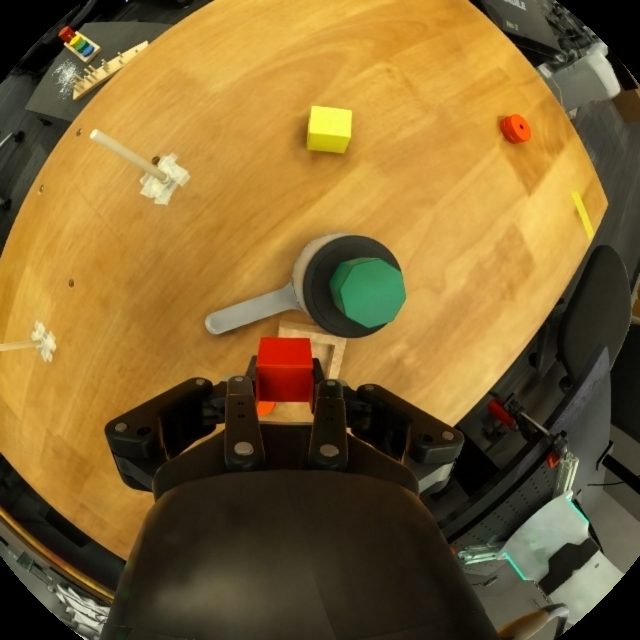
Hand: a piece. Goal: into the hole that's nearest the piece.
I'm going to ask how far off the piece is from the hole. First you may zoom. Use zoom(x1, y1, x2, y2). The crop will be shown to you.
zoom(200, 260, 370, 430)
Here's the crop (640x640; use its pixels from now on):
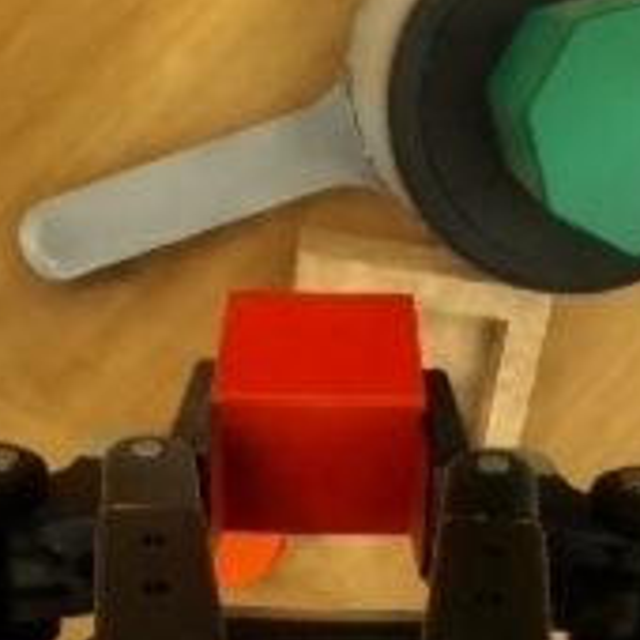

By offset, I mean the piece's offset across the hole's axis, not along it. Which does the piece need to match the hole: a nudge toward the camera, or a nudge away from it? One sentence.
It needs a nudge away from the camera.

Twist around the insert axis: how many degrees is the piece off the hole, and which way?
8°, counterclockwise

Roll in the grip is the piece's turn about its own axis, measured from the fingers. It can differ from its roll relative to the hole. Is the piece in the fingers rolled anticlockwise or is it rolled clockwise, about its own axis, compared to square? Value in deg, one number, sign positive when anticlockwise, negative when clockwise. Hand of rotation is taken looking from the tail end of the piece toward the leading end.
+2

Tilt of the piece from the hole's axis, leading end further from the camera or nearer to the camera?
nearer

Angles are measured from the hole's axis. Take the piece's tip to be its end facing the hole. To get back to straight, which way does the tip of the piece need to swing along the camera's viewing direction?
Away from the camera

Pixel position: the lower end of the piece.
(320, 356)

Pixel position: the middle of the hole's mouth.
(412, 378)

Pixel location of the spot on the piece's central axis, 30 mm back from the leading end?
(319, 460)

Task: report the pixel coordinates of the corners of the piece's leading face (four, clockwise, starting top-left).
(226, 286), (416, 290), (407, 420), (232, 417)

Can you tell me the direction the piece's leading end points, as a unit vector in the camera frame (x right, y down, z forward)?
[-0.10, -0.44, 0.89]

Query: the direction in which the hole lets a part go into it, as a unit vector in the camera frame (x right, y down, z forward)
[-0.12, -0.23, 0.97]

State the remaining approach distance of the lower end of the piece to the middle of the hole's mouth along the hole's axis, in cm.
4.07 cm

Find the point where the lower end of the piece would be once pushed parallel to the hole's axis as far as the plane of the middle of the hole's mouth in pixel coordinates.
(321, 291)

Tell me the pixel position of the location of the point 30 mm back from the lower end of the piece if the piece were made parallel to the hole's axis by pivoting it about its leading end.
(319, 424)
